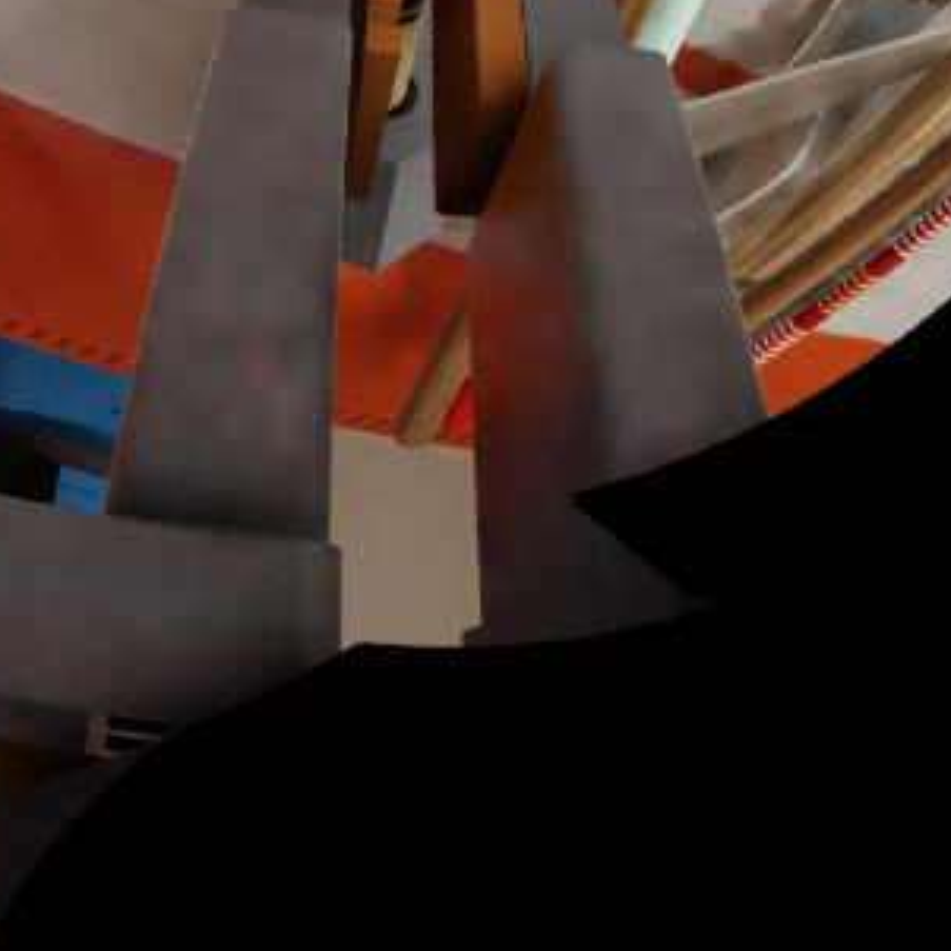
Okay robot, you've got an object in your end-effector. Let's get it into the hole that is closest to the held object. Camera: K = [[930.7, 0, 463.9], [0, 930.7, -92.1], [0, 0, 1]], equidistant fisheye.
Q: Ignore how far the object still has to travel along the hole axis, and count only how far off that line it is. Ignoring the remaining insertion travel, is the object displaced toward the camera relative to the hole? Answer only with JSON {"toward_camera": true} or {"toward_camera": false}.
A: {"toward_camera": true}
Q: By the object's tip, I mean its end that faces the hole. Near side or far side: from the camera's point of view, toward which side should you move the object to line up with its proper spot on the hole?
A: Far side
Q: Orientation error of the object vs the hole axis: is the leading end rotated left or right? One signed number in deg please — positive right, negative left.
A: -1
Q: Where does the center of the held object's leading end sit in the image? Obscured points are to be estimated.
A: (372, 92)
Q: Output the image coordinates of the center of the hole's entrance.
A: (379, 89)
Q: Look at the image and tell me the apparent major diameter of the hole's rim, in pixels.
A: 79 px
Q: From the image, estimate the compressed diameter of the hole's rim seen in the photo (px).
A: 57 px
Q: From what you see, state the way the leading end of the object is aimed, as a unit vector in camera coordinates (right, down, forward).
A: [-0.19, 0.81, 0.56]
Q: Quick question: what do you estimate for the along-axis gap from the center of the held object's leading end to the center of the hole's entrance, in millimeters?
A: 2.5 mm
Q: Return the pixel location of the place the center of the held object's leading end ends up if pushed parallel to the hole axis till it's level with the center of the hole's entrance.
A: (369, 107)
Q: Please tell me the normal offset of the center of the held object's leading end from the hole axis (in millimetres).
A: 2.9 mm
